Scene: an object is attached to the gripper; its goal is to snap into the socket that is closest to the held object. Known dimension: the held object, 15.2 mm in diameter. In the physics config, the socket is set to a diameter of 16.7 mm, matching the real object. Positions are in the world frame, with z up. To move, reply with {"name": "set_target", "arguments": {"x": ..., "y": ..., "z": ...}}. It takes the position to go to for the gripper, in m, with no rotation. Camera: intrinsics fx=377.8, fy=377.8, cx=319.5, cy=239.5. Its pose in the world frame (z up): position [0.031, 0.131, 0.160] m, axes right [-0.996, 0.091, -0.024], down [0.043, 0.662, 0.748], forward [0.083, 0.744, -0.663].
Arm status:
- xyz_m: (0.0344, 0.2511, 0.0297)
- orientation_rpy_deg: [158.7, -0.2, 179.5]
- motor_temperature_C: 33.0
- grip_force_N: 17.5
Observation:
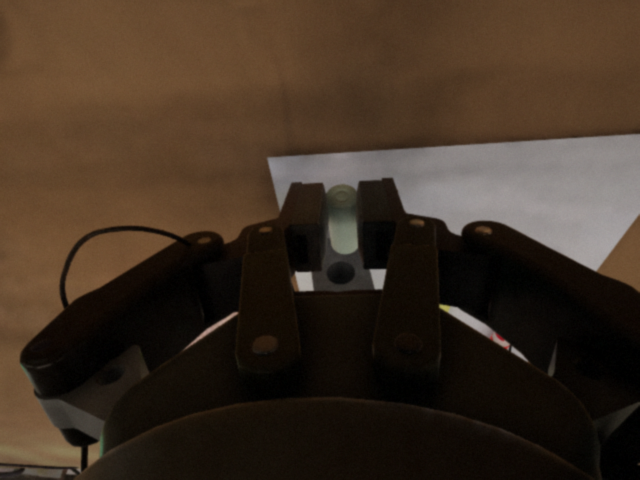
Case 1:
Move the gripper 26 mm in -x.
{"name": "set_target", "arguments": {"x": 0.0084, "y": 0.2511, "z": 0.0297}}
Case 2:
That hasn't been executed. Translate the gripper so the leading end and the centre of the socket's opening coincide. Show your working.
Now at (0.0344, 0.2511, 0.0297)
Move by (0.0037, 0.0263, 0.0004)
x: 0.0344 + 0.0037 = 0.0381
y: 0.2511 + 0.0263 = 0.2774
z: 0.0297 + 0.0004 = 0.0301
Answer: {"name": "set_target", "arguments": {"x": 0.0381, "y": 0.2774, "z": 0.0301}}
